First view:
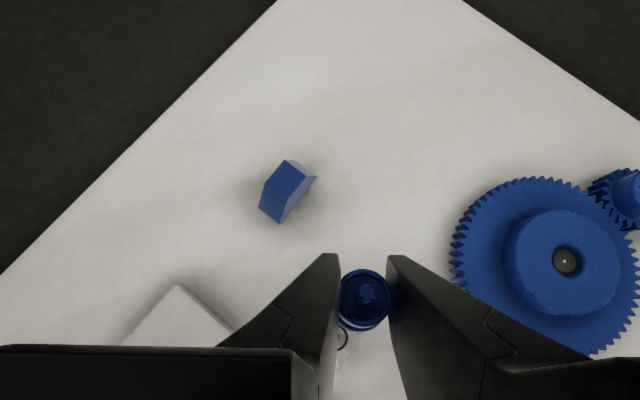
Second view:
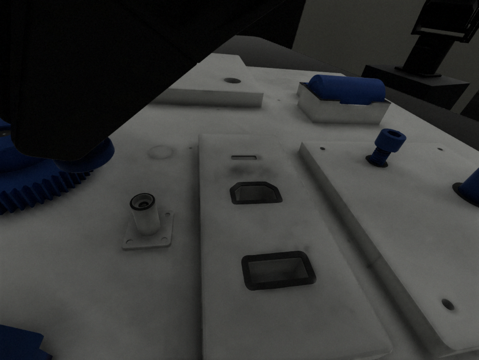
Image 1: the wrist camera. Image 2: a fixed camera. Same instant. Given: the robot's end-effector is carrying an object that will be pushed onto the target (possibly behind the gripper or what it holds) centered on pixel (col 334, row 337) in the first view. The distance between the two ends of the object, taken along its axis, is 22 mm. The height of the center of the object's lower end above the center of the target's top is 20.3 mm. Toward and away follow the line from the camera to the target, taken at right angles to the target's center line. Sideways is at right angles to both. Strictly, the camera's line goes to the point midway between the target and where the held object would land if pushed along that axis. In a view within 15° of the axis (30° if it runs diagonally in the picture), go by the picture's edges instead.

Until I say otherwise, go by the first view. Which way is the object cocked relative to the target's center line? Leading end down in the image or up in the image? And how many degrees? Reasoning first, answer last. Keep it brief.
Leading end at (357, 304)
20 mm back along its center line: (366, 293)
If it were straight, that would be at (368, 303)
The difference has a component of 9.4 px up in the image
At about 4.65 px/mm, that's 9.4 / 4.65 = 2.0 mm
Its rear end leans asin(2.0 / 20) = 6° that way, so its leading end points down in the image
Final answer: 6° down
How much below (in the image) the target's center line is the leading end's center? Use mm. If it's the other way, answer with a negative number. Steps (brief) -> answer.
Leading end at (357, 304), target at (334, 337)
Gap along the axis ≈ 20.3 mm
Pushed straight on, it lands at (350, 305)
Its miss has a component of 31.8 px up in the image
Scale that way ≈ 3.38 px/mm
Offset = 31.8 / 3.38 = 9.4 mm
Final answer: -9.4
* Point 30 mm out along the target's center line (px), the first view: (341, 344)
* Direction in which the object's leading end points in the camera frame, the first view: [-0.02, 0.34, 0.94]
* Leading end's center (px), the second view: (87, 156)
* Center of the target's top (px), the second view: (142, 200)
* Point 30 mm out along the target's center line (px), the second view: (121, 121)
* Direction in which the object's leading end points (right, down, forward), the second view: [-0.04, 0.71, 0.71]
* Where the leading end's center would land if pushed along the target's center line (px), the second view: (108, 206)
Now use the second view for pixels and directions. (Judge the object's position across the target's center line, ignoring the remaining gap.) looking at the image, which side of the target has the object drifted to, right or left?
left
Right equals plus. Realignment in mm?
10.4 mm
